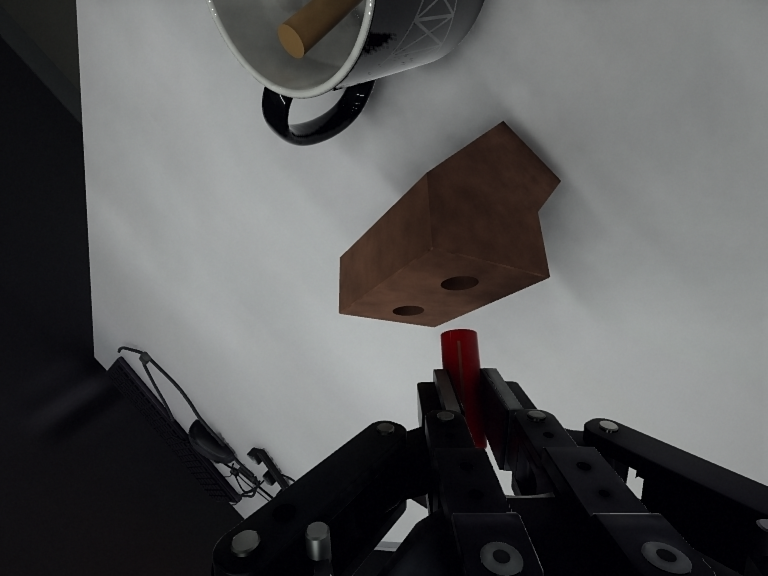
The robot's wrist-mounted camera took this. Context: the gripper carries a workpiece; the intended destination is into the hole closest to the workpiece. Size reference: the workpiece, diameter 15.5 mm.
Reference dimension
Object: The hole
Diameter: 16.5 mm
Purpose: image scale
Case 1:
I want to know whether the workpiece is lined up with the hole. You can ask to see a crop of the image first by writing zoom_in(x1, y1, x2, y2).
zoom_in(360, 240, 570, 450)
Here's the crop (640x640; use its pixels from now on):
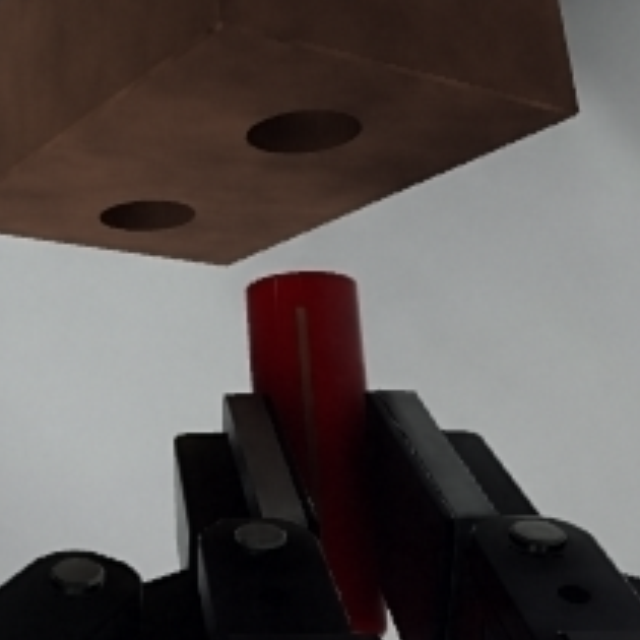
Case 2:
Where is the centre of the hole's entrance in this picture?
[303, 132]
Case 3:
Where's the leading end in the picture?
[300, 285]
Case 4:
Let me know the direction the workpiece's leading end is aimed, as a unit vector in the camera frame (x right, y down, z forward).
[-0.01, -0.93, 0.37]
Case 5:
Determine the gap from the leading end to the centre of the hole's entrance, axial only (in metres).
0.0218
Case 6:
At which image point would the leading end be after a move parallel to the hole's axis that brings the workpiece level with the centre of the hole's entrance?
[287, 140]
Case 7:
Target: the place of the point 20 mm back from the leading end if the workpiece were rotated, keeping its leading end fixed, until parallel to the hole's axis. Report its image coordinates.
[314, 431]
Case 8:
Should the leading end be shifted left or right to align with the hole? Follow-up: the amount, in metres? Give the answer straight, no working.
0.0024 m right
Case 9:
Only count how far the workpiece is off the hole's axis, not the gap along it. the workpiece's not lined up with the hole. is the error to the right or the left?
to the left
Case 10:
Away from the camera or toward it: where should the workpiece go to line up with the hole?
Toward it
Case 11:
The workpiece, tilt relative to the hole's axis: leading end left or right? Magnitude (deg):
1° right
